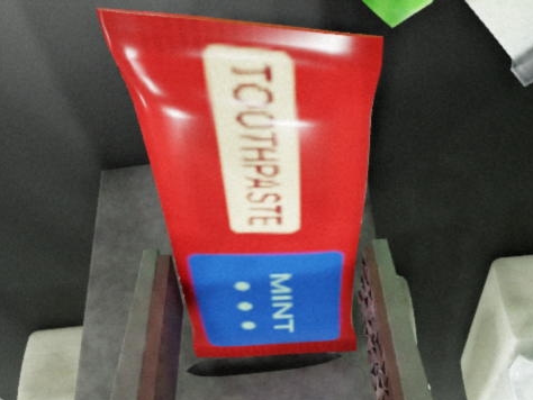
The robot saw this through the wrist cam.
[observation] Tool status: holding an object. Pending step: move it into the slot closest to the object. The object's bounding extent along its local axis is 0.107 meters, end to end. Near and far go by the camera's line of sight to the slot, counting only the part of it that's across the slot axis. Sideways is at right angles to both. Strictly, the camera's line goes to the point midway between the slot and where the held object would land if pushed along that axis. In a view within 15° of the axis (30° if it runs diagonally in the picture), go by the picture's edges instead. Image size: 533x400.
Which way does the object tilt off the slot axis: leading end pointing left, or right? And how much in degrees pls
8 degrees left
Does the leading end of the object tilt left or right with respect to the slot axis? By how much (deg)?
8 degrees left
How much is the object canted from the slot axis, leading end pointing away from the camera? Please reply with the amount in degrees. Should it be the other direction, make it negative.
-2
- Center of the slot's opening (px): [263, 363]
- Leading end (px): [277, 353]
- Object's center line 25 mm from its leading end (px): [271, 306]
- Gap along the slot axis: 6 mm
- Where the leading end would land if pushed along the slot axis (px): [280, 361]
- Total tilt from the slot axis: 8 degrees
